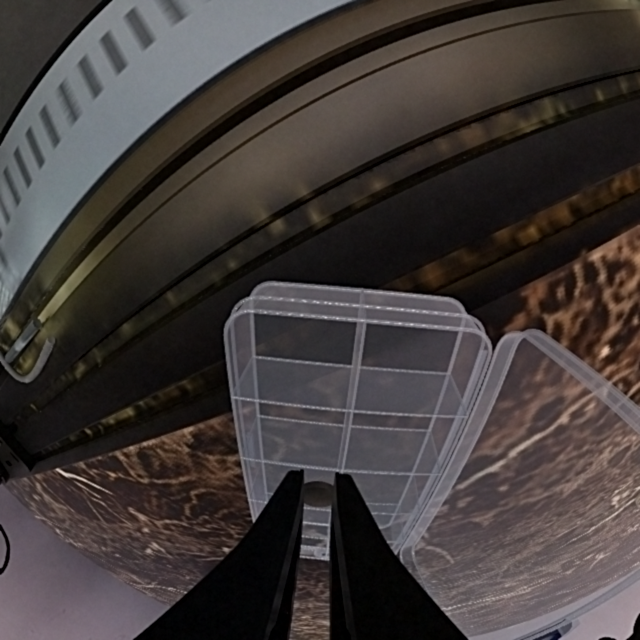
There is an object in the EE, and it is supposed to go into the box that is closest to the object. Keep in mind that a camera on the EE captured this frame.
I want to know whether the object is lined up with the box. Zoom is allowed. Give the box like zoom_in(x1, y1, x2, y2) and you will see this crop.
zoom_in(160, 330, 470, 640)
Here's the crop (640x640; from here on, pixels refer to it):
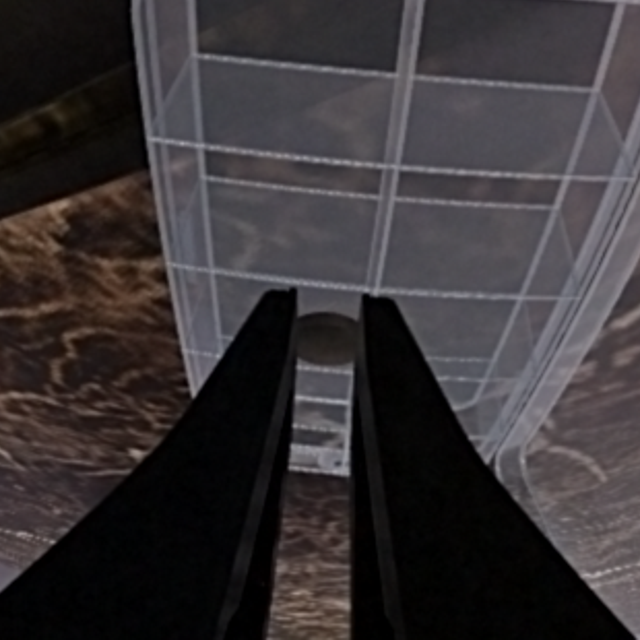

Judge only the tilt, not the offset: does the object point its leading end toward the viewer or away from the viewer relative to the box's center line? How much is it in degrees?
0°

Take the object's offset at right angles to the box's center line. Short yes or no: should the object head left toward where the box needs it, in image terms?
Yes

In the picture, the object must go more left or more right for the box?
More left

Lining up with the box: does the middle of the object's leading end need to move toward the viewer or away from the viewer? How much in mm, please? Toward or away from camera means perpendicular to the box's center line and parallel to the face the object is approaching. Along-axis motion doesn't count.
3.0 mm away

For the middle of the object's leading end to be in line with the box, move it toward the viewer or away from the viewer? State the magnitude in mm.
3.0 mm away
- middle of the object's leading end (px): (327, 327)
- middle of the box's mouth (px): (271, 325)
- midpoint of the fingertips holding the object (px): (327, 319)
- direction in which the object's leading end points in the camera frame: [0.07, -0.44, 0.89]

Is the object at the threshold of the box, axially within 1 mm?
yes
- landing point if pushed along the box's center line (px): (328, 323)
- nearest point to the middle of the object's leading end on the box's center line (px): (270, 329)
